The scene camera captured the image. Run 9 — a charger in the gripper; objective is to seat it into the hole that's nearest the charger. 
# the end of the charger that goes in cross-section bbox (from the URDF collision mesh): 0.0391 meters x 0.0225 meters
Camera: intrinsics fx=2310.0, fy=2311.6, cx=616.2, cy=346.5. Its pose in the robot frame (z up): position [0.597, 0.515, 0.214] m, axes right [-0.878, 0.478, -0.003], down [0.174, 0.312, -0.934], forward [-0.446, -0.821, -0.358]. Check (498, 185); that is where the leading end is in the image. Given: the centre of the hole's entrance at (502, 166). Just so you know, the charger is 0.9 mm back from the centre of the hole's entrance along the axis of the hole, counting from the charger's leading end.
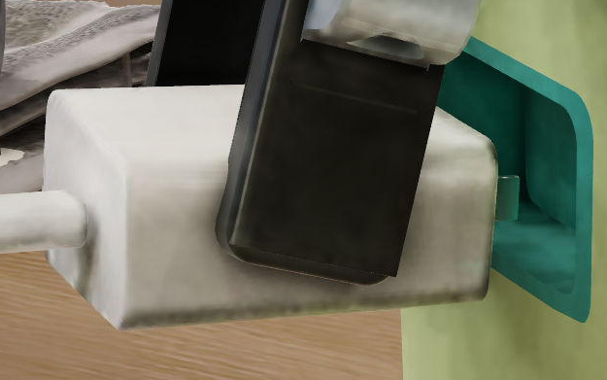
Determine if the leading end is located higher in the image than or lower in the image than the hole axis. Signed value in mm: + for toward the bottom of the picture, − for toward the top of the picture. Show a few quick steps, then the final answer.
Leading end at (498, 185), hole at (502, 166)
Gap along the axis ≈ 0.9 mm
Pushed straight in, it lands at (504, 184)
Its miss has a component of 18.3 px toward the bottom of the picture
Scale that way ≈ 7.45 px/mm
Offset = 18.3 / 7.45 = 2.5 mm
Answer: 2.5

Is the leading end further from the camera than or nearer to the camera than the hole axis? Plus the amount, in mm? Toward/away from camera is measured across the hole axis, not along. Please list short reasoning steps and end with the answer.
Leading end at (498, 185), hole at (502, 166)
Gap along the axis ≈ 0.9 mm
Pushed straight in, it lands at (504, 184)
Its miss has a component of 1.3 px further from the camera
Scale that way ≈ 3.07 px/mm
Offset = 1.3 / 3.07 = 0.4 mm
Answer: 0.4 mm further

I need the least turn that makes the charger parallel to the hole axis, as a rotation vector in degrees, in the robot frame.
[0, 5, 2]

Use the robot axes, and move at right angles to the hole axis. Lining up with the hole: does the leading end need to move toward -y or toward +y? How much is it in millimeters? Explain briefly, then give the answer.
Move toward the bottom of the picture ≈ -2.5 mm, along [0.00, 0.32, -0.95]
Move further from the camera ≈ -0.4 mm, along [0.00, -0.95, -0.32]
y: -2.5 × 0.32 + -0.4 × -0.95 = -0.4 mm
Answer: 0.4 mm -y

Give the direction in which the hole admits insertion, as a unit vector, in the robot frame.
[-1.00, 0.00, 0.00]

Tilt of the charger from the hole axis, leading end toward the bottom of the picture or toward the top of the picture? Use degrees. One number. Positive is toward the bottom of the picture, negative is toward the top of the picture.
5

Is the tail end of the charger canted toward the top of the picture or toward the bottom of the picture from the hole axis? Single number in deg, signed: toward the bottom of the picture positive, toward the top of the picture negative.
-5

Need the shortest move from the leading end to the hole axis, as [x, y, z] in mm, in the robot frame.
[0.0, -0.4, 2.5]

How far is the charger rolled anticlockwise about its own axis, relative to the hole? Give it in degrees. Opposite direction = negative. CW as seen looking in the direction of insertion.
1

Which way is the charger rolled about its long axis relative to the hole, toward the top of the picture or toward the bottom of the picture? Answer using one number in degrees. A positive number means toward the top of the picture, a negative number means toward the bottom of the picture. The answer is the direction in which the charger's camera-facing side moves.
1

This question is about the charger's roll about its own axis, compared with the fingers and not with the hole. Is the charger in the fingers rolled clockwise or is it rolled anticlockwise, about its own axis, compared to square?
Clockwise
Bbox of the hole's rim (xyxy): [433, 35, 577, 305]
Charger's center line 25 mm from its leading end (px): (322, 195)
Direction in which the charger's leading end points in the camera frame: [0.89, -0.08, 0.44]
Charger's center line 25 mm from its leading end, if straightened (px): (325, 213)
